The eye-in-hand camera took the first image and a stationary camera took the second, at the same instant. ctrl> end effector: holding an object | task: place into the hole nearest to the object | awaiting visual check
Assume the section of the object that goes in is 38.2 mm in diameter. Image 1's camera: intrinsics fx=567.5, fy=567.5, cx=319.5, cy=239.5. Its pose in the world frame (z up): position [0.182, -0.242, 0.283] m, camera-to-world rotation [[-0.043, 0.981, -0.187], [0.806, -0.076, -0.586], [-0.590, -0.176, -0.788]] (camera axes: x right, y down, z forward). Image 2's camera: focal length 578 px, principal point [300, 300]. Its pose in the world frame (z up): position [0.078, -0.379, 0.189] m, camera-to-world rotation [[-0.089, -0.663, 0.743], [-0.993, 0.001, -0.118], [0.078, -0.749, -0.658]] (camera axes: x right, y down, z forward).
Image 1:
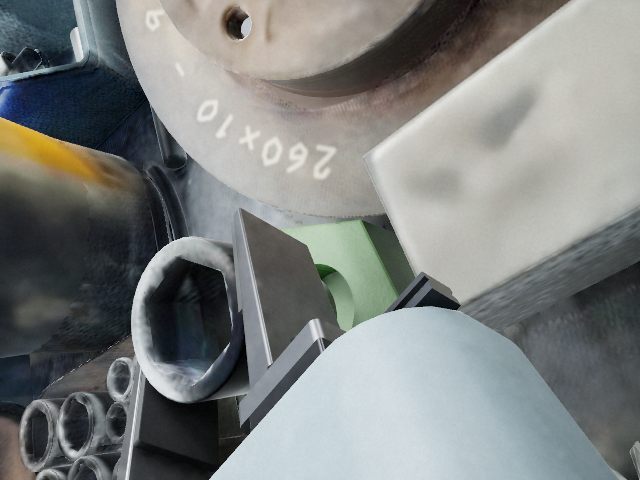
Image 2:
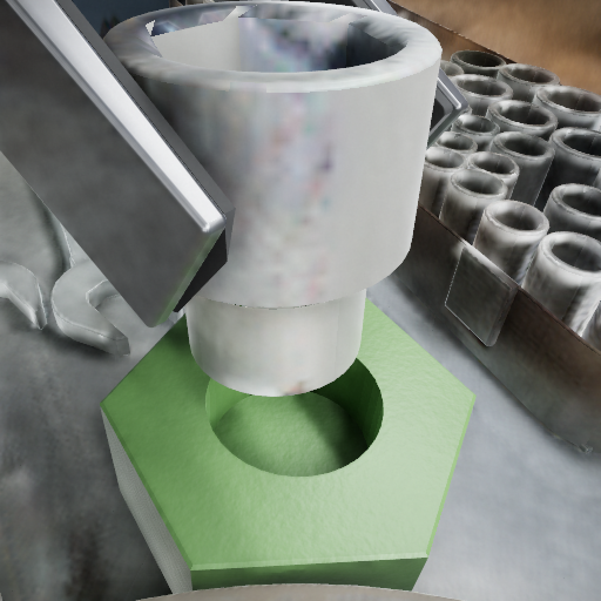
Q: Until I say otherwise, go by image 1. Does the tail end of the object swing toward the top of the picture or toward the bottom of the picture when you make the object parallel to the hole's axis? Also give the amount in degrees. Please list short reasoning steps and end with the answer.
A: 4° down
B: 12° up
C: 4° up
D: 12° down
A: Leading end at [298, 317]
50 mm back along its center line: [214, 318]
If it were straight, that would be at [209, 307]
The difference has a component of 9.6 px toward the bottom of the picture
At about 2.94 px/mm, that's 9.6 / 2.94 = 3.3 mm
Its tail end leans asin(3.3 / 50) = 4° that way, so its leading end points toward the top of the picture
=> C
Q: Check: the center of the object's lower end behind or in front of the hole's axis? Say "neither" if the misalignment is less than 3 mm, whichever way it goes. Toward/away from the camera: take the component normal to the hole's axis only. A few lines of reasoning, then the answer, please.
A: Image 1: leading end at [298, 317], hole at [313, 311]
Image 2: leading end at [275, 336], hole at [295, 397]
Let g be the gap along the axis, d the offset away from image 1's camera, and s the offset downward in image 1
s ≈ 3.4 mm
In image 1 it looks 5.7 mm out along the axis: 0.6 g + 0.8 d - 0.01 s = 5.7
In image 2 it looks -6.0 mm across the axis (right is positive): 1.0 d - 0.08 s = -6.0
Solving: g = 17.2 mm, d = -5.7 mm
=> In front
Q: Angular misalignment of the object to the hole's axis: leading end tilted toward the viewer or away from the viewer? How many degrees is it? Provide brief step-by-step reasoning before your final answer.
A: If it were straight, the object would be seen about 38° from end-on
It's seen about 35° from end-on
Its tail end leans 38 - 35 = 3° toward the viewer, so its leading end points away from the viewer
=> 3° away
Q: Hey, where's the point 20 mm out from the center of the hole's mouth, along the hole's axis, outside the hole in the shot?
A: [285, 307]
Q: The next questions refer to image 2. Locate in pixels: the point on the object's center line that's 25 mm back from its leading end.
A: [274, 242]
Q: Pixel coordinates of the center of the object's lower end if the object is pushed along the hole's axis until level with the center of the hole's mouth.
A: [272, 385]
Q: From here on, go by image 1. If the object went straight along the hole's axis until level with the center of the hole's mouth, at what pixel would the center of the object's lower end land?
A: [323, 320]
